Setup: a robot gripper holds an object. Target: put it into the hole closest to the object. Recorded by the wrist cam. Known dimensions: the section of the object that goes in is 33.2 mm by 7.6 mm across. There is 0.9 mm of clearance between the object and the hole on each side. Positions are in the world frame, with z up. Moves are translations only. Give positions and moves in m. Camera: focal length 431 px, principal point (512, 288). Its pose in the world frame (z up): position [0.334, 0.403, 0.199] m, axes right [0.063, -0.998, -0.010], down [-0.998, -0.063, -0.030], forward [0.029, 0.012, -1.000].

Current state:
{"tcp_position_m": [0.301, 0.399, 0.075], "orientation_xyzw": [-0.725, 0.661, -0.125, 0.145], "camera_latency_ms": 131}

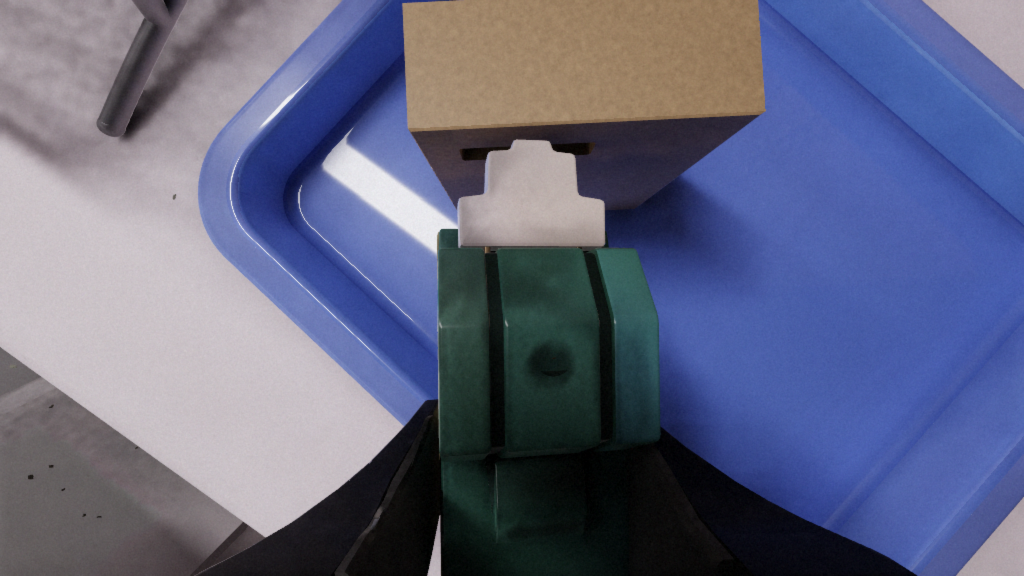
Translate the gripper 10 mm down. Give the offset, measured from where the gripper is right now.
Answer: [0.000, 0.000, -0.010]
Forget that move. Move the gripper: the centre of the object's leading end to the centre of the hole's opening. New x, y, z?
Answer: [0.304, 0.399, 0.061]
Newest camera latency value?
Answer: 131 ms
